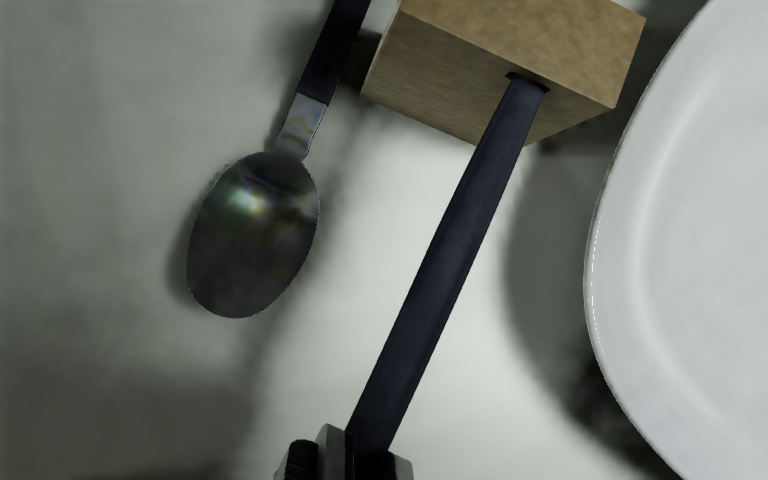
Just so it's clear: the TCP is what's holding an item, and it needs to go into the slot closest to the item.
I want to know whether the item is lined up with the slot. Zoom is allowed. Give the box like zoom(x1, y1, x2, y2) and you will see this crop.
zoom(450, 20, 650, 220)
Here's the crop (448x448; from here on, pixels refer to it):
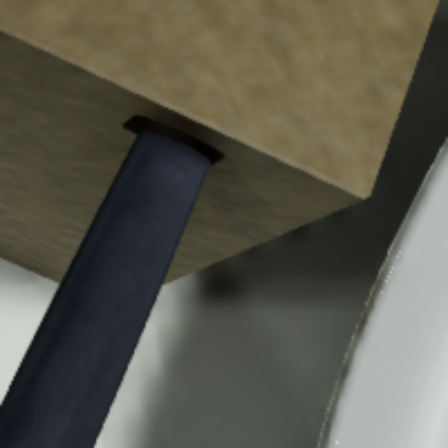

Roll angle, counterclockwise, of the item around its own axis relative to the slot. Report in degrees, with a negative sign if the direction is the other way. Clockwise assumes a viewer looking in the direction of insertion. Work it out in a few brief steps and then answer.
Across its leading end, its midline runs from (140, 127) to (212, 159)
Matched to the slot, that would run from (142, 124) to (209, 161)
So it's rolled about 12° counterclockwise
So: 12

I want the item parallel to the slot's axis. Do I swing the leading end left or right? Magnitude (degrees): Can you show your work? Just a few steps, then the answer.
Leading end at (176, 143)
30 mm back along its center line: (68, 378)
If it were straight, that would be at (87, 386)
The difference has a component of 20.7 px left
At about 8.95 px/mm, that's 20.7 / 8.95 = 2.3 mm
Its back end leans asin(2.3 / 30) = 4° that way, so its leading end points right
So: 4° left

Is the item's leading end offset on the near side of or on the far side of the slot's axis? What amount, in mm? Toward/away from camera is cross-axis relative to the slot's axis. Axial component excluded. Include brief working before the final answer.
Leading end at (176, 143), slot at (174, 140)
Gap along the axis ≈ 0.6 mm
Pushed straight in, it lands at (178, 138)
Its miss has a component of 2.2 px to the near side
Scale that way ≈ 3.73 px/mm
Offset = 2.2 / 3.73 = 0.6 mm
So: 0.6 mm to the near side

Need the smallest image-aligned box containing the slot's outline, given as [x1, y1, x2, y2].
[123, 115, 224, 165]

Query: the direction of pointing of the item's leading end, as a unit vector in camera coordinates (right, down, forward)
[0.42, -0.90, 0.06]

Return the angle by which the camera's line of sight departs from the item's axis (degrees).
67

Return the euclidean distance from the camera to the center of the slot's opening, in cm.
15.2 cm
